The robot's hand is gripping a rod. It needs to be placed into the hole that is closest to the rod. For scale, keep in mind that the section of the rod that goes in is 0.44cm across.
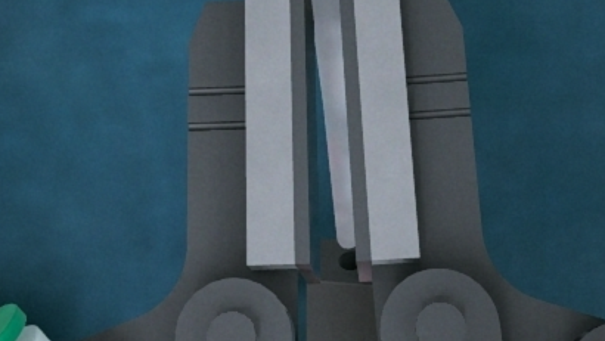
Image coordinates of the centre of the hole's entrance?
(351, 260)
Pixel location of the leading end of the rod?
(348, 239)
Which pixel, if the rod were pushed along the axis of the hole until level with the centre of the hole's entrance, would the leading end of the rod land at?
(350, 262)
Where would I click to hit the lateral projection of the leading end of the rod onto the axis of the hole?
(348, 237)
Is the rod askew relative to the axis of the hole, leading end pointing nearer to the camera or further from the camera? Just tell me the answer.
Further
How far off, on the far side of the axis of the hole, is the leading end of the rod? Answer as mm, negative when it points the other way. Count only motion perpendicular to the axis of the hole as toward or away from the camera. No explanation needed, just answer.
0
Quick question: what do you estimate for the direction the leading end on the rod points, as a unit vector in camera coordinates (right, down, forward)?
[0.08, 0.46, 0.88]
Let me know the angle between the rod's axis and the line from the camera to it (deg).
20
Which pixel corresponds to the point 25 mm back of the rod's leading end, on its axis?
(343, 191)
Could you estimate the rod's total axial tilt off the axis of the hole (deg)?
24
